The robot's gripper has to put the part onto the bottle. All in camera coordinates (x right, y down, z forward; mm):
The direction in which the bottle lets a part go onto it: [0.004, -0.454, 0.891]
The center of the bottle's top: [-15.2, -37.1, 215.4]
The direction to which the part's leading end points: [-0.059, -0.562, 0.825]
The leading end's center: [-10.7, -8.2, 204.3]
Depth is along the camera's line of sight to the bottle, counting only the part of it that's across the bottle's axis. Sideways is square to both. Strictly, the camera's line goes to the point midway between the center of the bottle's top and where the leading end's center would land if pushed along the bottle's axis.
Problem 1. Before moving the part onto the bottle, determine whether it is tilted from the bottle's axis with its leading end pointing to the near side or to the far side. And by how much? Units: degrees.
7 degrees to the near side
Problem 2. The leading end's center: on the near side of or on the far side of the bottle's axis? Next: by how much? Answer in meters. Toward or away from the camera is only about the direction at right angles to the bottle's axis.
0.0196 m to the far side
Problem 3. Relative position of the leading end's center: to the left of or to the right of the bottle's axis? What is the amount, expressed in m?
0.0082 m right
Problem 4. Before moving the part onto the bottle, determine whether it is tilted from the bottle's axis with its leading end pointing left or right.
left
